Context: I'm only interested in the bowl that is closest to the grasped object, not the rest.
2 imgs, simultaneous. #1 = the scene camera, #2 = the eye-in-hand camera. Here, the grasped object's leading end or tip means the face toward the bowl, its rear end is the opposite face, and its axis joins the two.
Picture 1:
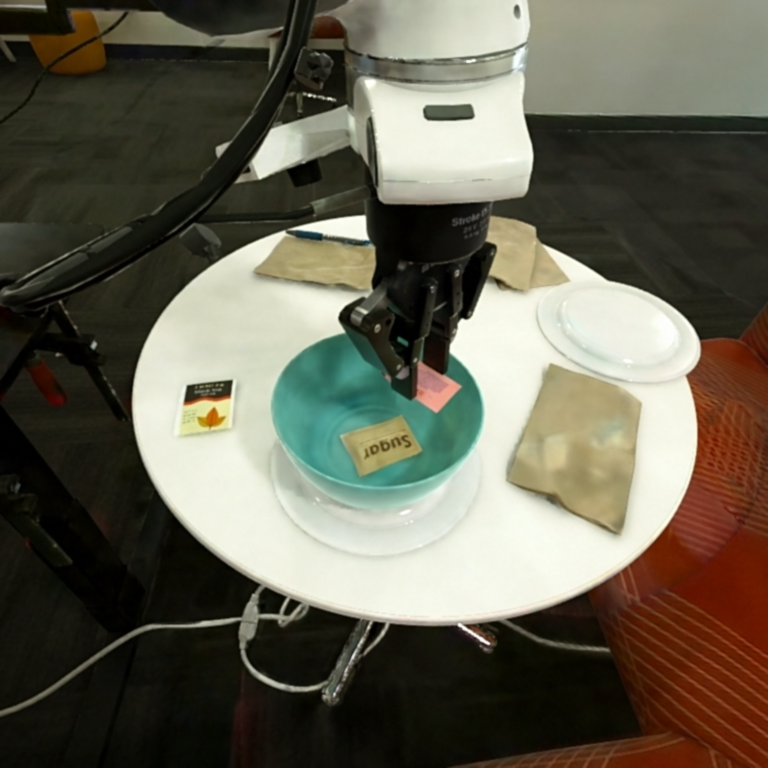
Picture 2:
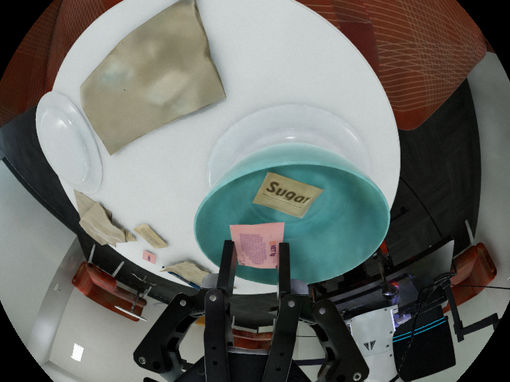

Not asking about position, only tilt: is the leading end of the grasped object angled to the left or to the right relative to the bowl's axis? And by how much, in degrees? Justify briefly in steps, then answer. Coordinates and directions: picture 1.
Leading end at (420, 384)
10 mm back along its center line: (421, 376)
If it were straight, that would be at (421, 376)
The difference has a component of 0.1 px to the left
At about 1.27 px/mm, that's 0.1 / 1.27 = 0.1 mm
Its rear end leans asin(0.1 / 10) = 1° that way, so its leading end points to the right
So: 1 degree right
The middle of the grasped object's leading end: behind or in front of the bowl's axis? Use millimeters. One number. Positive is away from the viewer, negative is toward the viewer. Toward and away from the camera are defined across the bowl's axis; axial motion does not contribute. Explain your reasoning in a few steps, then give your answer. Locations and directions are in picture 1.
Picture 1: leading end at (420, 384), bowl at (378, 397)
Picture 2: leading end at (260, 245), bowl at (293, 249)
Let g be the gap along the axis, d the offset away from picture 1's camera, and s the offset to the right in picture 1
s ≈ 32.8 mm
In picture 1 it looks 11.4 mm out along the axis: 0.67 g + 0.74 d - 0.05 s = 11.4
In picture 2 it looks -23.4 mm across the axis (right is positive): -0.87 d - 0.49 s = -23.4
Solving: g = 10.2 mm, d = 8.4 mm
So: 8.4
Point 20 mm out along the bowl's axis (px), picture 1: (379, 380)
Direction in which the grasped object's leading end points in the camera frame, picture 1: [-0.03, 0.69, 0.72]
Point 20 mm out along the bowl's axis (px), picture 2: (294, 270)
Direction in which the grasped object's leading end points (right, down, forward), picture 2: [0.07, -0.66, 0.75]
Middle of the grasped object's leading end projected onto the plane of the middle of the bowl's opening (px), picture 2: (261, 234)
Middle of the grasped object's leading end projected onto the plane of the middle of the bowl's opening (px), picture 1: (419, 393)
